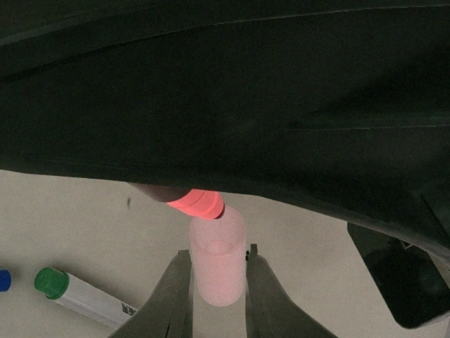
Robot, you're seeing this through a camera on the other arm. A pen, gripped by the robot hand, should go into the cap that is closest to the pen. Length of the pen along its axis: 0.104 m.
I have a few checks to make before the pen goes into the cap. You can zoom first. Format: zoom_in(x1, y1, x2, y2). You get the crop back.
zoom_in(180, 150, 290, 260)
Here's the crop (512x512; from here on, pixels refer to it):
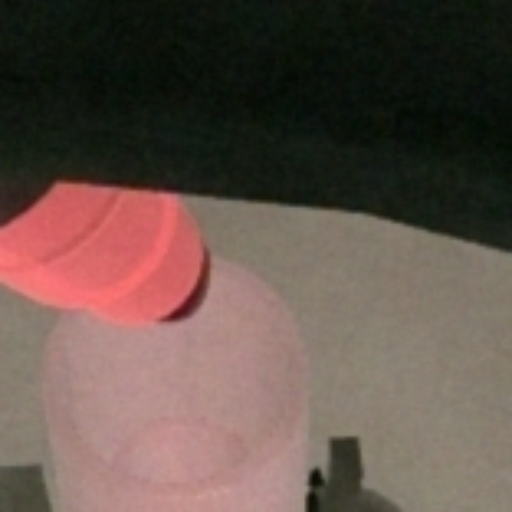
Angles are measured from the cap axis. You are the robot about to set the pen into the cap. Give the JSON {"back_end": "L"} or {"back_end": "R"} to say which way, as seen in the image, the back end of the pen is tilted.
{"back_end": "L"}
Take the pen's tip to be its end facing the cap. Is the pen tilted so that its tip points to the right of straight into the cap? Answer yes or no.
yes
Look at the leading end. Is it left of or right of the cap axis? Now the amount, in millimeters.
right, 1 mm
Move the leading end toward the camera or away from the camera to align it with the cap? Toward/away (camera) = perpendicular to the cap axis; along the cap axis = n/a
toward
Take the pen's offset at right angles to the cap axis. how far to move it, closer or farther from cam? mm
closer, 2 mm
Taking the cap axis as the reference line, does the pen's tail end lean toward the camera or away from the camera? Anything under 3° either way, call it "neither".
toward
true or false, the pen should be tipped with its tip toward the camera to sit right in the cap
true
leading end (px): (188, 298)
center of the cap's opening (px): (175, 372)
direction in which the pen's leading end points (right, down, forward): [0.30, 0.35, 0.89]
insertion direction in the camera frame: [0.01, 0.48, 0.87]
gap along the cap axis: 4 mm
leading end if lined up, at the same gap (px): (173, 340)
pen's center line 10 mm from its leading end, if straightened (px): (183, 201)
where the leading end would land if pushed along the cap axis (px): (190, 330)
